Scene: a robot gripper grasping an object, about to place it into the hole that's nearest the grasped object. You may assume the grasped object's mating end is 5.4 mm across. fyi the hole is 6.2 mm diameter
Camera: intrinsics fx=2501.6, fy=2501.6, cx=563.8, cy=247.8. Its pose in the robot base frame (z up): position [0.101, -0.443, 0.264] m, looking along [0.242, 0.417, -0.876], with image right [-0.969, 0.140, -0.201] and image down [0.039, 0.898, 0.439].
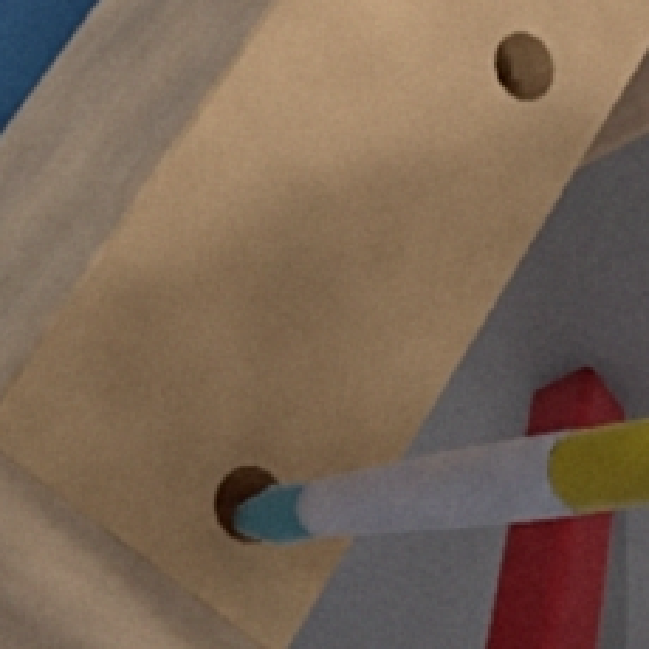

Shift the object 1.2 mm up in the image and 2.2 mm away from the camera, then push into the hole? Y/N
No. Swing the object's back end 4 degrees toward the camera, pivoting on its leading end. Then make that move, and slide it straight in.

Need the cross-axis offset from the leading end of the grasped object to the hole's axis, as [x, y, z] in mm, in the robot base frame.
[-1.4, -0.3, -2.0]

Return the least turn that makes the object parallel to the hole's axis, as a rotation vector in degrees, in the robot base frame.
[-1, 4, 1]
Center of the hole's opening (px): (250, 504)
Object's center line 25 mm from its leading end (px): (418, 494)

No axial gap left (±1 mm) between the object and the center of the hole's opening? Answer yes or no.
No
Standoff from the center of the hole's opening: 3.1 mm
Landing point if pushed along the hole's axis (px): (225, 521)
